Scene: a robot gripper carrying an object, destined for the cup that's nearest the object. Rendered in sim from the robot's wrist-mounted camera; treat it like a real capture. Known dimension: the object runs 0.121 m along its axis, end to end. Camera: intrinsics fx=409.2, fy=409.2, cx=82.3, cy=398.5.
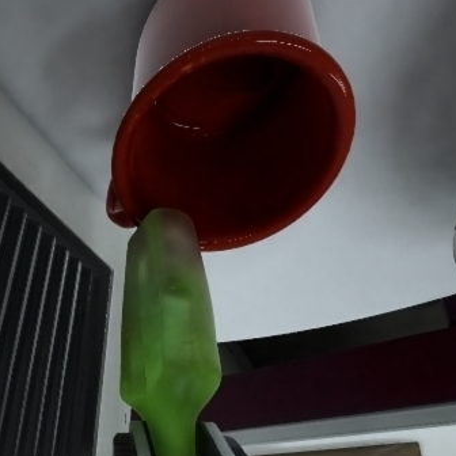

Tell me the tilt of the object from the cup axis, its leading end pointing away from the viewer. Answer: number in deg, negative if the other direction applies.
-4

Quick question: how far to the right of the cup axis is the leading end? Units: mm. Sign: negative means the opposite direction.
-27.0

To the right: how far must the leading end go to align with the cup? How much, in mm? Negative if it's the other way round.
27.0

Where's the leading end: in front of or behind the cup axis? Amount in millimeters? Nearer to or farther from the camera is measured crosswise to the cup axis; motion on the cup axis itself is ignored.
behind, 25.0 mm

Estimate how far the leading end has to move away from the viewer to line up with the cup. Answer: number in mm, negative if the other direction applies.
-25.0

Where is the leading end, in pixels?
[159, 233]

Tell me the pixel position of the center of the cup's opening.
[222, 171]

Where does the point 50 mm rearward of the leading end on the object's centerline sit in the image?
[164, 325]

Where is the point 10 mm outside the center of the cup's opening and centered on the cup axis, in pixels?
[223, 189]

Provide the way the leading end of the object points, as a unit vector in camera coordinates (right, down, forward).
[0.02, -0.94, 0.34]

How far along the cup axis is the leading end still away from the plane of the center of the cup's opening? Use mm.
4.2 mm

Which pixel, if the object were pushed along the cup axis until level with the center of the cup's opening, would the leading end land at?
[159, 226]

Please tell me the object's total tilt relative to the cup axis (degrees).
6 deg
